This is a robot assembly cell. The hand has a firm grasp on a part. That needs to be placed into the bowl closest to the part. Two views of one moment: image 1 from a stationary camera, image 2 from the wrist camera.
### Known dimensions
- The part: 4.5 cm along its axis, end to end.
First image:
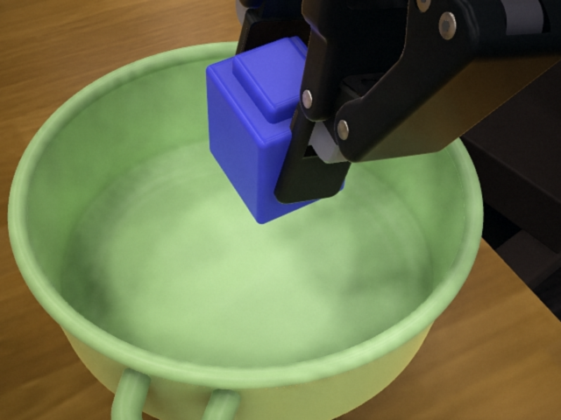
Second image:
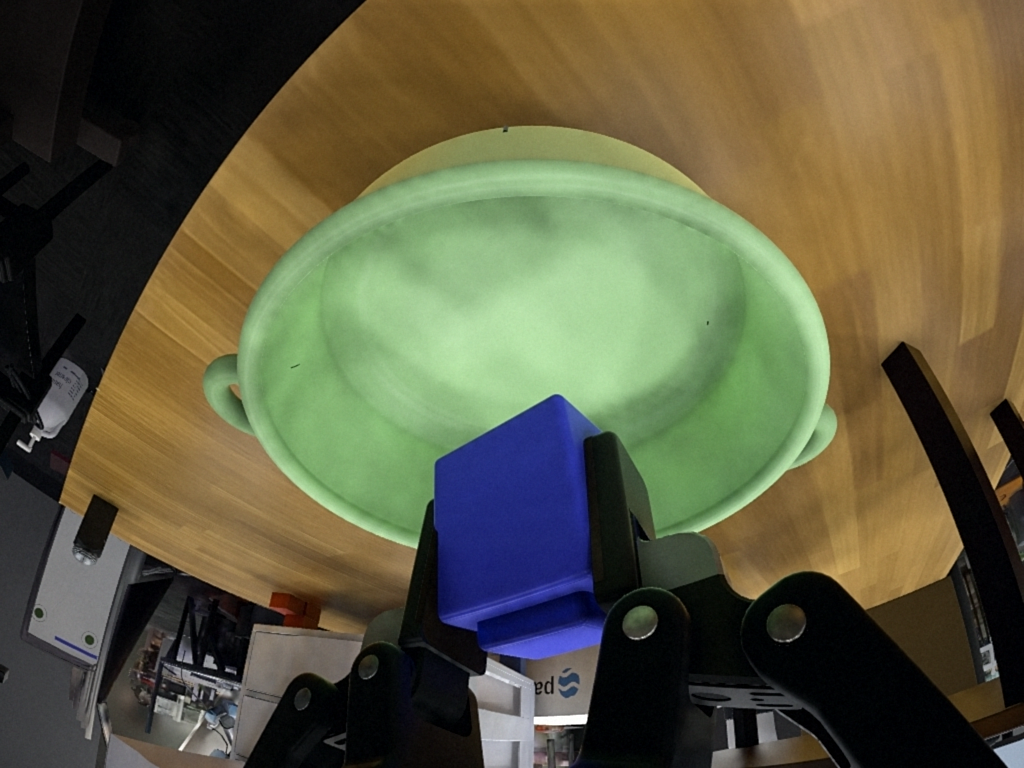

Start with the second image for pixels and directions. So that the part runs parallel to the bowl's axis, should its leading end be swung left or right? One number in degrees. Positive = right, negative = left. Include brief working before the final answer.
Leading end at (532, 455)
30 mm back along its center line: (548, 573)
If it were straight, that would be at (531, 575)
The difference has a component of 16.6 px right
At about 4.86 px/mm, that's 16.6 / 4.86 = 3.4 mm
Its tail end leans asin(3.4 / 30) = 7° that way, so its leading end points left
=> 7
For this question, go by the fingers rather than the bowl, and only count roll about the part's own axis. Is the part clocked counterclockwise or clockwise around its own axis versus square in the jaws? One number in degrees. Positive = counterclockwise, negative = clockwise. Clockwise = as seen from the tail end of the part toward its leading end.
7
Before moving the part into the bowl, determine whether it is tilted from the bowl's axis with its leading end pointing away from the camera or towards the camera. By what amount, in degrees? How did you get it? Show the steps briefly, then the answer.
Leading end at (532, 455)
30 mm back along its center line: (548, 573)
If it were straight, that would be at (531, 575)
The difference has a component of 1.1 px towards the camera
At about 1.58 px/mm, that's 1.1 / 1.58 = 0.7 mm
Its tail end leans asin(0.7 / 30) = 1° that way, so its leading end points away from the camera
=> 1° away
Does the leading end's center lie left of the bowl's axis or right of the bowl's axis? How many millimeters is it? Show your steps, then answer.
Leading end at (532, 455), bowl at (533, 461)
Gap along the axis ≈ 4.4 mm
Pushed straight in, it lands at (532, 440)
Its miss has a component of 0.7 px left
Scale that way ≈ 3.98 px/mm
Offset = 0.7 / 3.98 = 0.2 mm
=> 0.2 mm left
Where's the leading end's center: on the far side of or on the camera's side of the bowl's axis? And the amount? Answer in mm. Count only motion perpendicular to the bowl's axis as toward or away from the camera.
9.4 mm to the camera's side
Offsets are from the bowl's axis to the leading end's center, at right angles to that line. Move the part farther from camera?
Yes
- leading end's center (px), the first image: (275, 170)
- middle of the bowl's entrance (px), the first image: (247, 177)
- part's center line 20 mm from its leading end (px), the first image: (277, 130)
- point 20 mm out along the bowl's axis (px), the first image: (247, 132)
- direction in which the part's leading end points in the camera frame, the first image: [-0.04, 0.59, 0.81]
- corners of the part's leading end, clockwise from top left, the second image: (431, 458), (557, 387), (627, 451), (513, 505)
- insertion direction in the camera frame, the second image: [0.03, -0.75, 0.67]
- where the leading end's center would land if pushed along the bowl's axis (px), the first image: (275, 179)
